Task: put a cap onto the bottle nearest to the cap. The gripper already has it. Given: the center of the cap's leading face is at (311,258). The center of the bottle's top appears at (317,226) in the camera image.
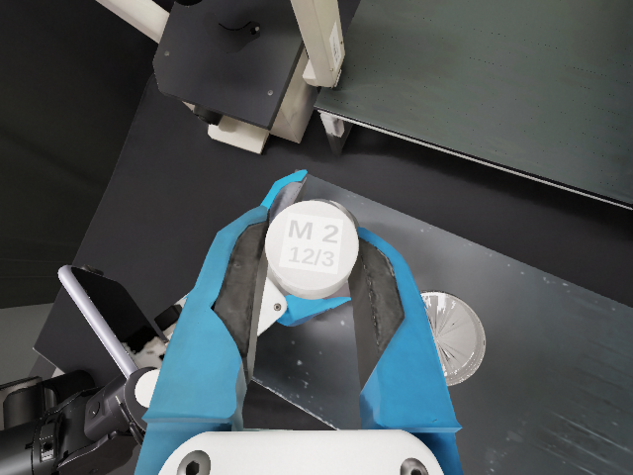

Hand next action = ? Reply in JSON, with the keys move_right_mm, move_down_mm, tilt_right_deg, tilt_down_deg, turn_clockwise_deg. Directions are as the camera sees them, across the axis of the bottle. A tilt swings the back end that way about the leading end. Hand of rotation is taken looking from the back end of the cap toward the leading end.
{"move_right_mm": -2.6, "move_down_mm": -20.7, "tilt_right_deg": -10, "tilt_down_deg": 13, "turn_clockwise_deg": 0}
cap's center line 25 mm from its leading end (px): (312,243)
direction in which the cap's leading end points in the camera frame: [-0.02, 0.31, 0.95]
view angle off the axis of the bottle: 12 degrees
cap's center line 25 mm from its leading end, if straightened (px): (301,256)
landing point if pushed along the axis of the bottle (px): (321,259)
